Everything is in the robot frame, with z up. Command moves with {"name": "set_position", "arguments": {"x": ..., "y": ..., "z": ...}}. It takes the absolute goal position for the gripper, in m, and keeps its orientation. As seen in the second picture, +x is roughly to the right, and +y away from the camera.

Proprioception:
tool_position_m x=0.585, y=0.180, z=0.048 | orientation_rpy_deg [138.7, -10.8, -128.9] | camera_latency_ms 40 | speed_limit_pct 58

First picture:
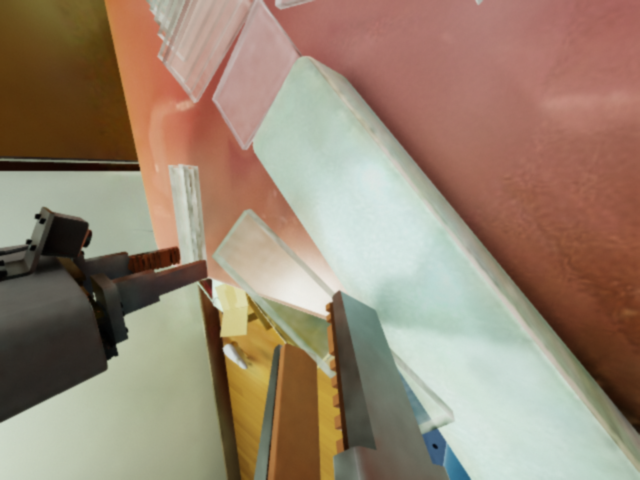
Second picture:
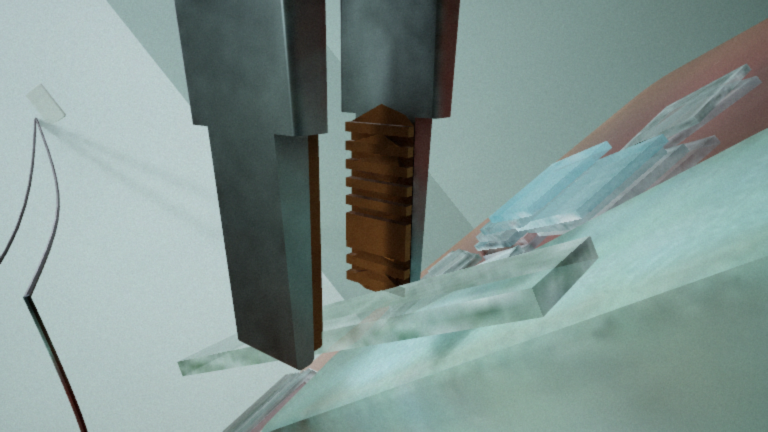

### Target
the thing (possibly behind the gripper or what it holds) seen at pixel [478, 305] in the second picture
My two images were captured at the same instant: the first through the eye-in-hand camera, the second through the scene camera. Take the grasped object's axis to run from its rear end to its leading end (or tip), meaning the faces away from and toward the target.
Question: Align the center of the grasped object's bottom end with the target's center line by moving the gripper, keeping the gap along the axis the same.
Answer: {"name": "set_position", "arguments": {"x": 0.610, "y": 0.191, "z": 0.048}}
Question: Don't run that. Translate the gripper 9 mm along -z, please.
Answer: {"name": "set_position", "arguments": {"x": 0.585, "y": 0.180, "z": 0.039}}
